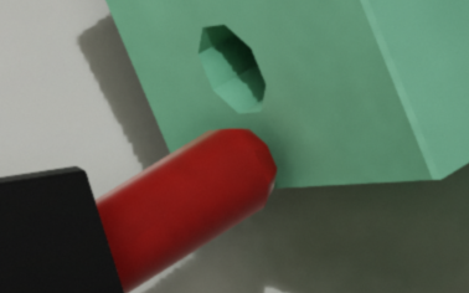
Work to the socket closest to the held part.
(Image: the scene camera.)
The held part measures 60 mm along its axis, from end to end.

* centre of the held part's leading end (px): [255, 156]
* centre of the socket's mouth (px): [231, 69]
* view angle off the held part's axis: 59°
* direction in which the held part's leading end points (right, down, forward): [0.75, -0.47, 0.46]
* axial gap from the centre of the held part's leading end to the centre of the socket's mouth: 2 mm
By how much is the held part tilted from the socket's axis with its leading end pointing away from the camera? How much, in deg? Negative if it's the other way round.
-1
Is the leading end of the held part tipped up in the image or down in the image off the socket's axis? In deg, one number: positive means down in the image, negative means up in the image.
-1
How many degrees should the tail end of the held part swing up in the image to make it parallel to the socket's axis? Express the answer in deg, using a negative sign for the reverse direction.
1
